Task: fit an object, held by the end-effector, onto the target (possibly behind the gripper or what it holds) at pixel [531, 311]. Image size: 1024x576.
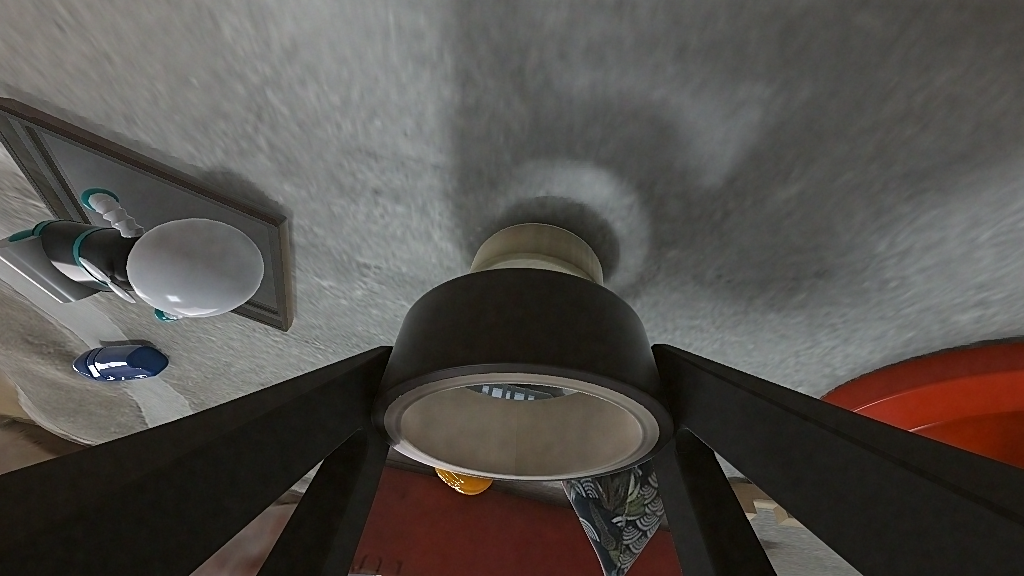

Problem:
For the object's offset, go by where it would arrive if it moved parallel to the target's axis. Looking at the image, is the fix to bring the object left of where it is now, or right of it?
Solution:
The fix is to bring it right.

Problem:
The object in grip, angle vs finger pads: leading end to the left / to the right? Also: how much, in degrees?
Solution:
0.1 degrees left

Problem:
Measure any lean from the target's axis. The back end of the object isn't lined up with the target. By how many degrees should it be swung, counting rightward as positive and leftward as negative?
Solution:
-6.0°

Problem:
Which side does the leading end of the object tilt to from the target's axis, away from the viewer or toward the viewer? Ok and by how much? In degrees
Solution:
1.5 degrees toward

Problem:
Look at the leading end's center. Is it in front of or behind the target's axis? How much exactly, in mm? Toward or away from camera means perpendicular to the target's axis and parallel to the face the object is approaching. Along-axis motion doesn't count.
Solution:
2 mm behind
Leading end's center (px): [521, 355]
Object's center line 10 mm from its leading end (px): [520, 402]
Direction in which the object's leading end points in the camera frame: [0.05, -0.71, 0.71]
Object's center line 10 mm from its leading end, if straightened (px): [514, 400]
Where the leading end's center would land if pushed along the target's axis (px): [527, 316]
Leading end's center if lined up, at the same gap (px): [525, 350]
